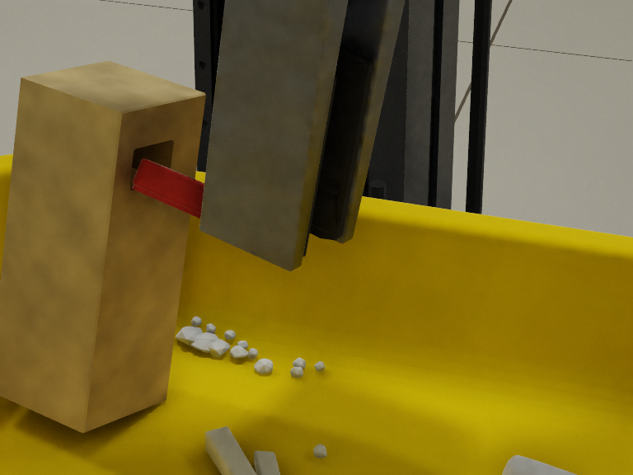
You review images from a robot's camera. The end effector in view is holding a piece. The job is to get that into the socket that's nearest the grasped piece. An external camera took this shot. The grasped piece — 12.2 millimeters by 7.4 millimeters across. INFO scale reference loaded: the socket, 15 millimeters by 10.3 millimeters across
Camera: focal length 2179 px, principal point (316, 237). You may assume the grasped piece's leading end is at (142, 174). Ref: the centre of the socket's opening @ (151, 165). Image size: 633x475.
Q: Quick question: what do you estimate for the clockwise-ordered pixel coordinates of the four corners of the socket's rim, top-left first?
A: (133, 149), (174, 139), (169, 180), (128, 191)
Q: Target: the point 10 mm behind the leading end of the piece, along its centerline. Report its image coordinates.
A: (175, 189)
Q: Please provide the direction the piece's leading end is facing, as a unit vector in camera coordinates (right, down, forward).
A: [-0.81, -0.35, 0.48]
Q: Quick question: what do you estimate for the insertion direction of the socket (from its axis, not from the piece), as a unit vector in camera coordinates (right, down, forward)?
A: [-0.81, -0.30, 0.51]
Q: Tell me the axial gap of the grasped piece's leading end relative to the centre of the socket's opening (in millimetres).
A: 2.4
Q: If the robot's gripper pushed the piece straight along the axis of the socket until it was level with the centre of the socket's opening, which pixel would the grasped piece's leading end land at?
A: (134, 171)
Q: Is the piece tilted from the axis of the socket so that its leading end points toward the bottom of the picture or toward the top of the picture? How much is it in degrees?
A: 2.9° up
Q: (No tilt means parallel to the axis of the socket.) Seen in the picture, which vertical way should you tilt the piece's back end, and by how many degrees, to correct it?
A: Up, 2.9°
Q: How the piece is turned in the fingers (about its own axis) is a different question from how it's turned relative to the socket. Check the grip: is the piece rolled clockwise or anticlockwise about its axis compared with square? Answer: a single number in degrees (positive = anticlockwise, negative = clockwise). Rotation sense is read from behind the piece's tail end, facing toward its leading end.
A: -27.3
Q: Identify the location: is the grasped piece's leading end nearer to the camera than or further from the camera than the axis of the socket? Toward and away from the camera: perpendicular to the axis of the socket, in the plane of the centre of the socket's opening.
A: Nearer
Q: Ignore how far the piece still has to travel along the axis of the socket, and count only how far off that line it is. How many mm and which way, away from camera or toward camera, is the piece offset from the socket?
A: 5.8 mm toward the camera.
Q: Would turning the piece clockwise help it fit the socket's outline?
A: No.
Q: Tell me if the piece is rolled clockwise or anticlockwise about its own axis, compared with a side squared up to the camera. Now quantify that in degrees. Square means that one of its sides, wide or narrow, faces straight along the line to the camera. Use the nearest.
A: 1.8° anticlockwise
